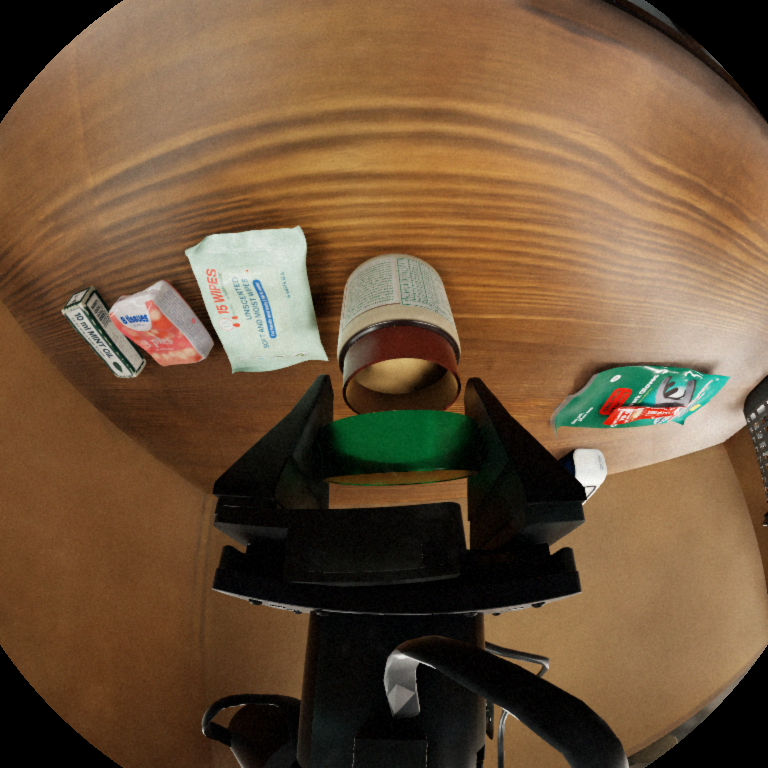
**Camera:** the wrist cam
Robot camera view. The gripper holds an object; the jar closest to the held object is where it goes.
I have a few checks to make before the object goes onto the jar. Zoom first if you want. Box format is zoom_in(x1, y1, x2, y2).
zoom_in(290, 310, 540, 560)
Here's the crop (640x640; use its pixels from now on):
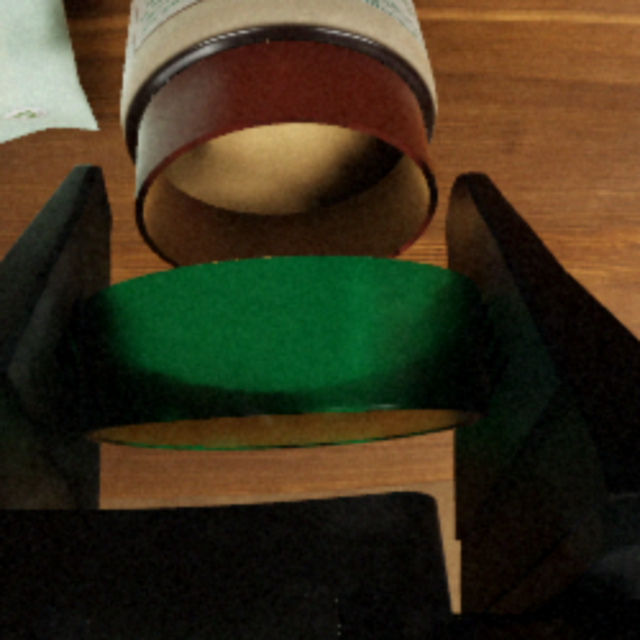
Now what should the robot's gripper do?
Swing the object's rear end 14° toward the viewer, pivoting on its leading end. Shift the object 2.5 mm to the right and 8.6 mm away from the viewer. Then push it straight on.
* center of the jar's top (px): (287,217)
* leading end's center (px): (280,314)
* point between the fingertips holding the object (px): (280,197)
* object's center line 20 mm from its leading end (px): (286,432)
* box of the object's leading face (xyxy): [80, 254, 479, 352]
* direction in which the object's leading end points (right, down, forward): [-0.03, -0.93, 0.38]
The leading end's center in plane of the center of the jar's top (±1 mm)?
no
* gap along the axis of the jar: 25.3 mm
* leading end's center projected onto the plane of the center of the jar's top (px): (272,192)
